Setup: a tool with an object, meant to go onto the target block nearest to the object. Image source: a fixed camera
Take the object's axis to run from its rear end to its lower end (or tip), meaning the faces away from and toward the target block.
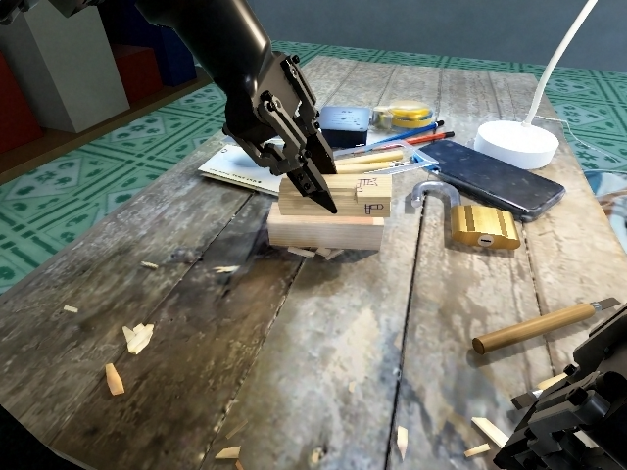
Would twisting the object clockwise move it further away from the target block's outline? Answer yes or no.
Yes
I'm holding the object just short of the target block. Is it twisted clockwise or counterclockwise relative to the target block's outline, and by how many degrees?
Clockwise, 7 degrees.
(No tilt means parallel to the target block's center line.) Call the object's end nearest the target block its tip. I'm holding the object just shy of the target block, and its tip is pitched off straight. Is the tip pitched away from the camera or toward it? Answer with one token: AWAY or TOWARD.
AWAY
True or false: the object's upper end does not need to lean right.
false
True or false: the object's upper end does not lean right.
true
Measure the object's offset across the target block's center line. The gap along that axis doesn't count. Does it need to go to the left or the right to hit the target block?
left
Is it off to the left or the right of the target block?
right
